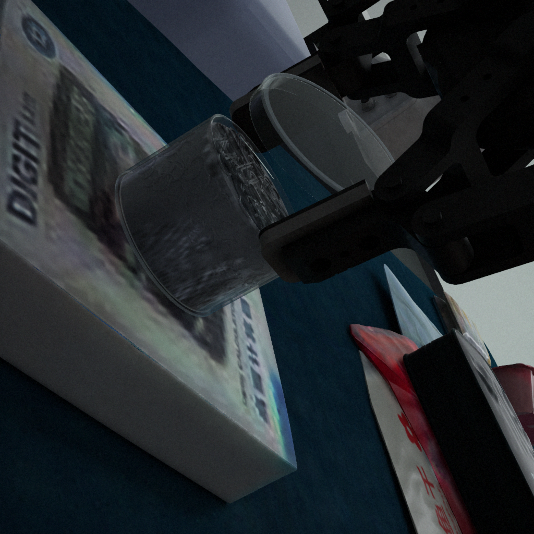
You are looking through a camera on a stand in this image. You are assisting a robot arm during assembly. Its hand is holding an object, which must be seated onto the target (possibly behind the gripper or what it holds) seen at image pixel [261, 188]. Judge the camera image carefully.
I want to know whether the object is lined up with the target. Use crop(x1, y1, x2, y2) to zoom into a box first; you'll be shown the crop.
crop(80, 0, 410, 330)
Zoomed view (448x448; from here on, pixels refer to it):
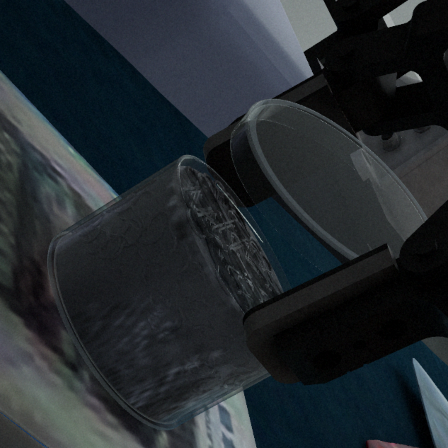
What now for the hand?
Tilt the object's rear end 16° toward the bottom of the picture and 15° to the far side, pivoting on its leading end. Then push it straight on.
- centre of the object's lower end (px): (329, 207)
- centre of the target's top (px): (247, 255)
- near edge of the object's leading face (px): (287, 242)
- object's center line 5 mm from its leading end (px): (342, 193)
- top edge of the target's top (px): (187, 152)
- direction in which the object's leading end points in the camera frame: [-0.59, 0.61, 0.53]
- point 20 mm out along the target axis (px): (316, 215)
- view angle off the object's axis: 67°
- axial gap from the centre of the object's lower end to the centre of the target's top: 23.7 mm
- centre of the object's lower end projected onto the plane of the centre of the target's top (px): (247, 255)
